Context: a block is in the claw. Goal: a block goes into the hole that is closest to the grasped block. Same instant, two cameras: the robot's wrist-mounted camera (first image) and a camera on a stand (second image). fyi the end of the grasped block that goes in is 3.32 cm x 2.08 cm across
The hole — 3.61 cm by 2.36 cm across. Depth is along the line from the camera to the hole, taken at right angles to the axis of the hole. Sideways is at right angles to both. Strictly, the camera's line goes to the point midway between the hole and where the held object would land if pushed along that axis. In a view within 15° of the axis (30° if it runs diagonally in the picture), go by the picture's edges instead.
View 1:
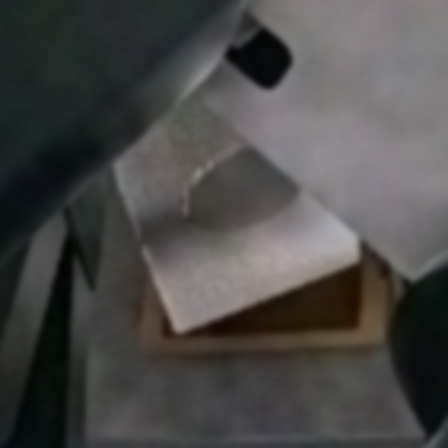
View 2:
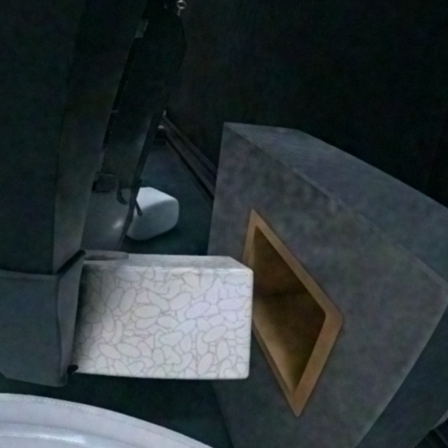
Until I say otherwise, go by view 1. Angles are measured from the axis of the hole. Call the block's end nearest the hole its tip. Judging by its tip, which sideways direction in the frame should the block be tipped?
Right
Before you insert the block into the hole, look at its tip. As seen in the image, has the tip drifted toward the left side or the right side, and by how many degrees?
The left side, 12 degrees
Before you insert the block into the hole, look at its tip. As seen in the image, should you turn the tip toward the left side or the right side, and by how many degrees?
The right side, 12 degrees
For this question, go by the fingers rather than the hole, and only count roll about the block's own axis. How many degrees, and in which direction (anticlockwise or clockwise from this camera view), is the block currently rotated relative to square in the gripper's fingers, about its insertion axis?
18°, anticlockwise
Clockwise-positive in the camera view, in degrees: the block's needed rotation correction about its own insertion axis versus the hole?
27°
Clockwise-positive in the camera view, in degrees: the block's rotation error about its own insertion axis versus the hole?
-27°
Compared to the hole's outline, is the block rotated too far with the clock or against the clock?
against
